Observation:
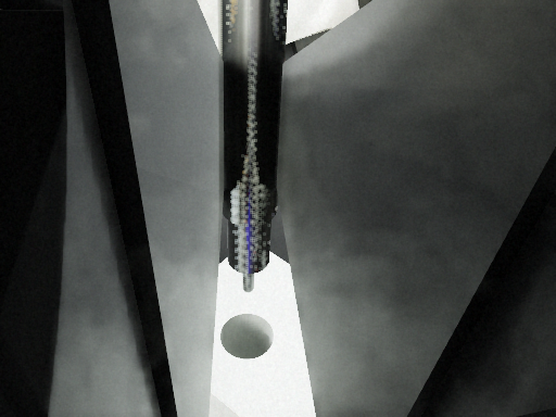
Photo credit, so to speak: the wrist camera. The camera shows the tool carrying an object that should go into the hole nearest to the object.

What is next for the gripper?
Tilt the object's back end 4° to the near side, pivoting on its leading end. Shift the object 5 mm to the far side. Then push it straight in.

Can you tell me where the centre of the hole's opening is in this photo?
[247, 335]

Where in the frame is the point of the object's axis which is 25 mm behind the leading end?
[250, 195]

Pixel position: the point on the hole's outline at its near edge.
[246, 359]

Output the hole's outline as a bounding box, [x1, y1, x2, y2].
[220, 313, 273, 359]

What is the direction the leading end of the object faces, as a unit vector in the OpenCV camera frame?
[-0.05, 0.75, 0.66]

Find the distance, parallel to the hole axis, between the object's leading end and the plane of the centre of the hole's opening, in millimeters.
24 mm

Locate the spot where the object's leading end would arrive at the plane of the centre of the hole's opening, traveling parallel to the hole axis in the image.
[246, 355]

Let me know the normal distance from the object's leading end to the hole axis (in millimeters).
5
